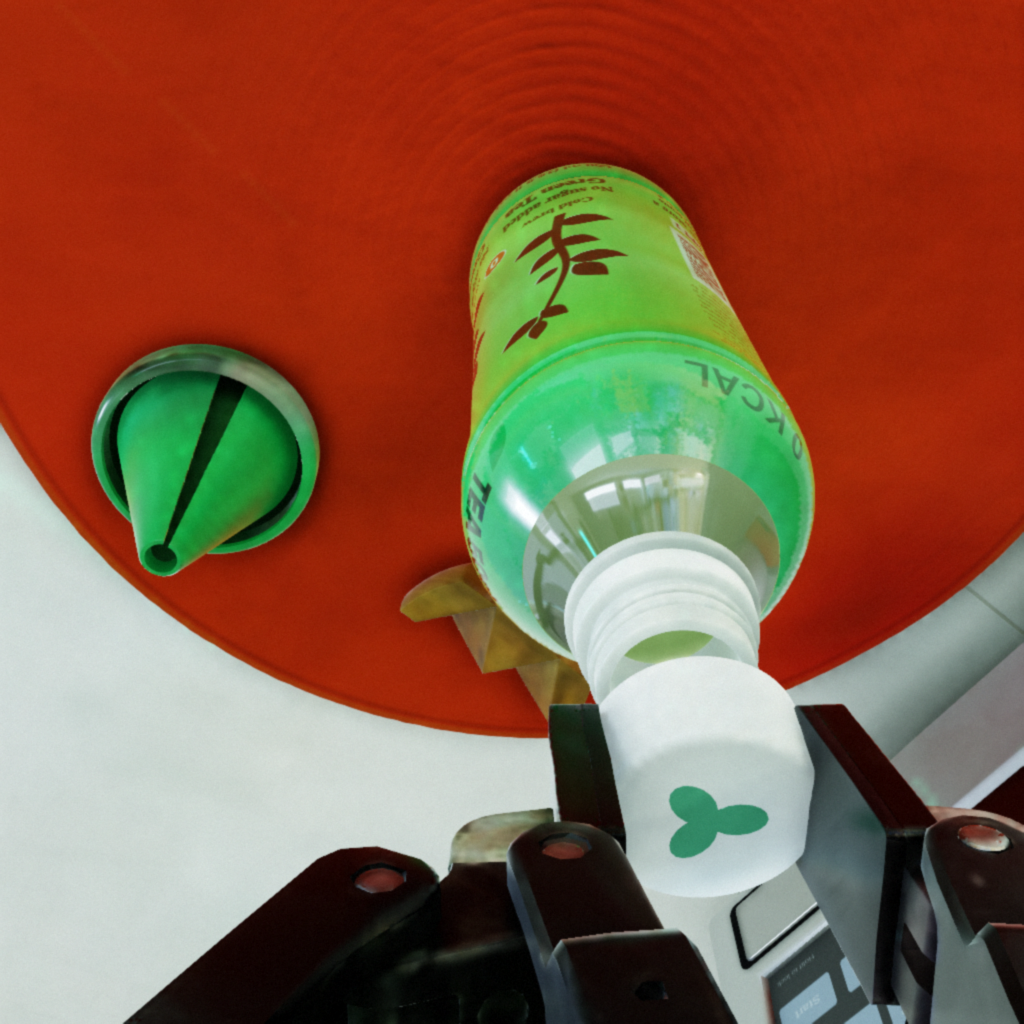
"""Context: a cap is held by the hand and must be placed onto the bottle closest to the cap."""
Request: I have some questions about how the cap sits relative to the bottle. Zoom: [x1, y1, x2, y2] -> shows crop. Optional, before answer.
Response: [530, 500, 860, 830]
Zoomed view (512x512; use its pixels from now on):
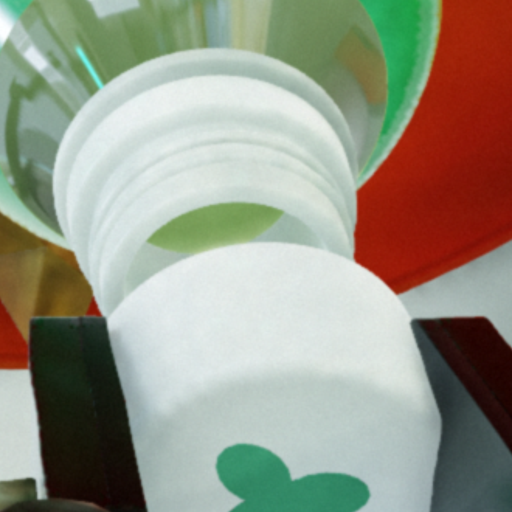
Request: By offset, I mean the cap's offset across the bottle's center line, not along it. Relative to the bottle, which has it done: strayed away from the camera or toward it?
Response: toward
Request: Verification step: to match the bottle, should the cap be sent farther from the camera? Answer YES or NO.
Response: YES
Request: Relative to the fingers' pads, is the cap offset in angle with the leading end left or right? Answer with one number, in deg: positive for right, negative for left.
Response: 0
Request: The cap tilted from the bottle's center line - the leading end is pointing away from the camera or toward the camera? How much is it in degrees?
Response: Toward, 1°
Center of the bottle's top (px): (229, 291)
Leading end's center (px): (251, 369)
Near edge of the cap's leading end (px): (222, 241)
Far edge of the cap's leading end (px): (278, 487)
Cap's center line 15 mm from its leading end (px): (278, 487)
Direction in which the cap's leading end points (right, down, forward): [-0.02, -0.51, 0.86]
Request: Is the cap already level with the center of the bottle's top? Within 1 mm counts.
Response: No
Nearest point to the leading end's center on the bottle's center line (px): (251, 388)
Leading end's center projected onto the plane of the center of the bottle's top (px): (229, 272)
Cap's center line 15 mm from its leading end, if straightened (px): (277, 485)
